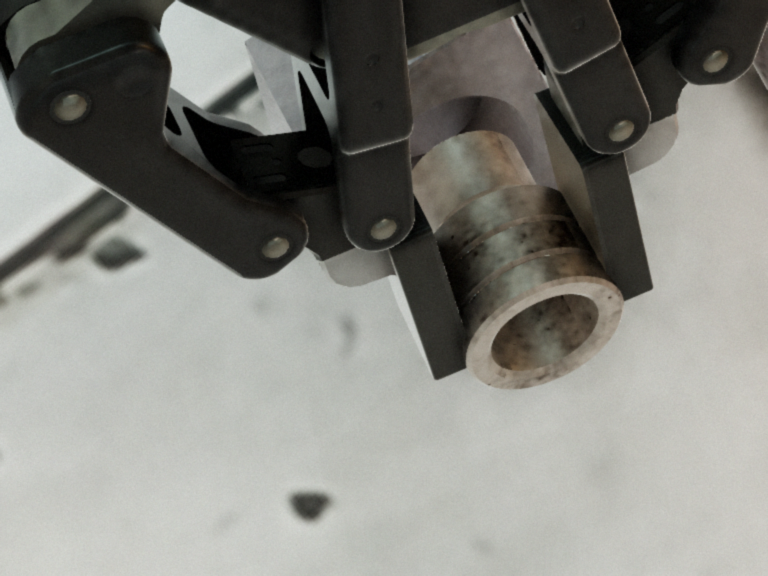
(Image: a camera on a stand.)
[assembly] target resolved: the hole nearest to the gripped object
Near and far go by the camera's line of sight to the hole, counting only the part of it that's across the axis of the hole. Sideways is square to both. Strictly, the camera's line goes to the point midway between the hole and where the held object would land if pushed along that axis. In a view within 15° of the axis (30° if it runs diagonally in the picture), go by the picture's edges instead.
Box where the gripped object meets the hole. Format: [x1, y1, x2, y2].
[250, 10, 610, 370]
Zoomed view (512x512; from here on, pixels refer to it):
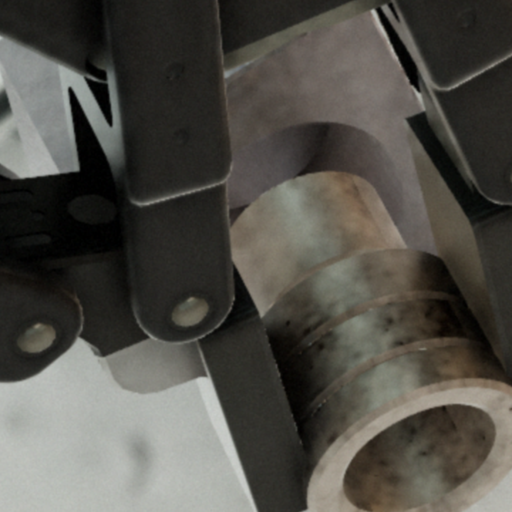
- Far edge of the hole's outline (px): (339, 292)
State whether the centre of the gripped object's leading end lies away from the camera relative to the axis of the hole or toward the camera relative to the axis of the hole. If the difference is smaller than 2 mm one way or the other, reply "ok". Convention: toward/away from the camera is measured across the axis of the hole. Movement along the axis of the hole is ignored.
ok
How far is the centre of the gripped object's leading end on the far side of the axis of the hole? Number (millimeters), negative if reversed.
-0.5
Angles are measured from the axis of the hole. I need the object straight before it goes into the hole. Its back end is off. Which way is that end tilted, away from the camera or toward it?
Away from the camera.
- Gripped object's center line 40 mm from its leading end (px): (415, 450)
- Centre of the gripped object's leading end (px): (300, 229)
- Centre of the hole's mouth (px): (294, 220)
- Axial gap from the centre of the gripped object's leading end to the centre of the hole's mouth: 2.6 mm
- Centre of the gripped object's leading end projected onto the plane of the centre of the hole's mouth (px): (293, 218)
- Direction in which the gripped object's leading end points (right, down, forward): [-0.34, -0.74, 0.58]
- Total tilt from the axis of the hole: 10.9 degrees
